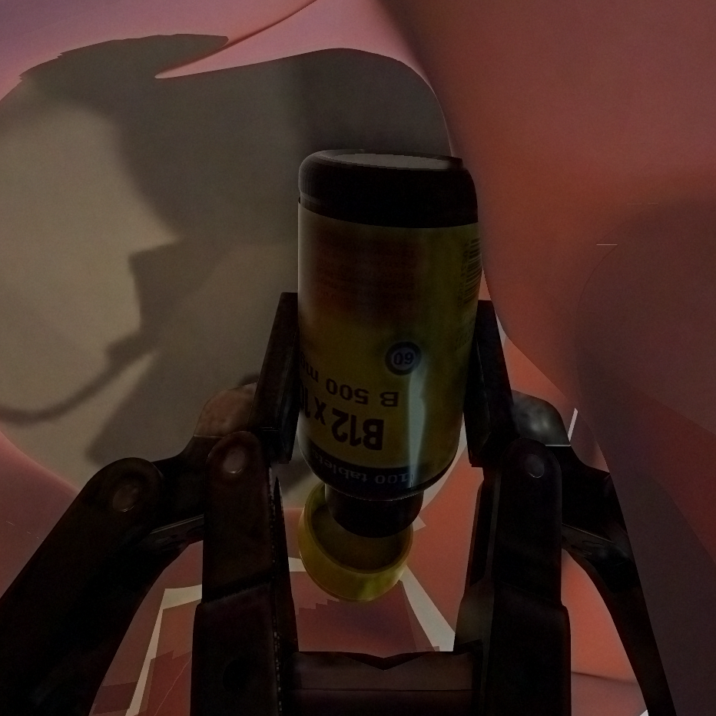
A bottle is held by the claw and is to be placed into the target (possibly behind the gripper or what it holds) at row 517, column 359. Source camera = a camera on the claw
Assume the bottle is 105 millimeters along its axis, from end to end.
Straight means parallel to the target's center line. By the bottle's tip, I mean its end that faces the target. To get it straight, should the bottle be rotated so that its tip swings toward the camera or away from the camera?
Toward the camera
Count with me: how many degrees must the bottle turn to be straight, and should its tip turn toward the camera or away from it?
6 degrees, toward the camera.
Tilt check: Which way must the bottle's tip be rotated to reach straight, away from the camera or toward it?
The tip must be rotated 6° toward the camera.
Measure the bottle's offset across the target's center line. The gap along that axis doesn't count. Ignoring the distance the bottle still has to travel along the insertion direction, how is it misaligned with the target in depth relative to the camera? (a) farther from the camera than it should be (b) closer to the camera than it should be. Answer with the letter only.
b
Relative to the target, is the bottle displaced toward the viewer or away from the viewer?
Toward the viewer
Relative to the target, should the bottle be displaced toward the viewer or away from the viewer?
Away from the viewer
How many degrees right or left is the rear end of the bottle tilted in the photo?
12° left.
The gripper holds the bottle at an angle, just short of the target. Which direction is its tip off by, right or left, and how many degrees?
Right, 12 degrees
